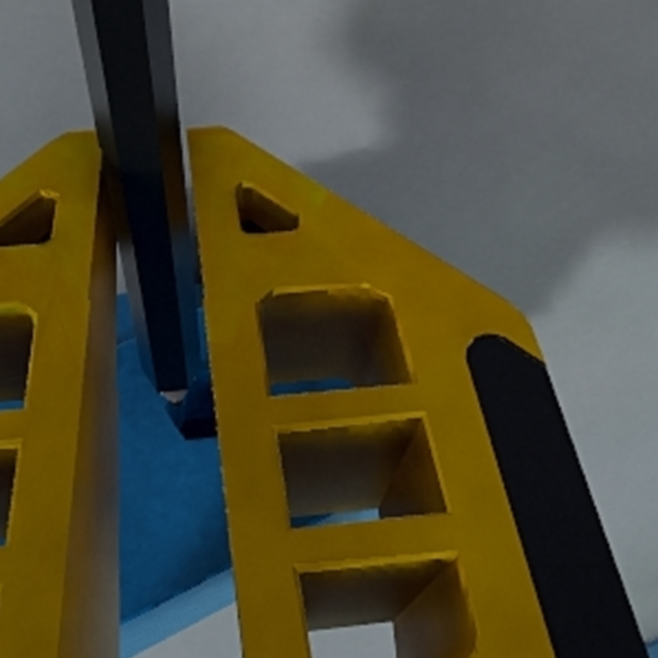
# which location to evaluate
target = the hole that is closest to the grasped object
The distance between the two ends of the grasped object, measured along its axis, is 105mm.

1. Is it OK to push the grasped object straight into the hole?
No. Swing the grasped object's rear end 2° right and 7° down in the image, pivoting on its leading end. Move the grasped object 3 mm right. Then guide it straight in.
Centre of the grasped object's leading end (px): (177, 404)
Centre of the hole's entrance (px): (202, 404)
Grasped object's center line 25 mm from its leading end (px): (166, 327)
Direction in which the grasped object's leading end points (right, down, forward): [-0.05, 0.60, 0.80]
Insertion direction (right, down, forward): [-0.08, 0.50, 0.86]

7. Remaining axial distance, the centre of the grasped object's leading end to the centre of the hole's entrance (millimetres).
Can't tell exactly when looking along the axis: about 0 to 15 mm. A look from the side would help.
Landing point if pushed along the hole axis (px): (177, 407)
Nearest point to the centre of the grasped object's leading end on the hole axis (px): (202, 401)
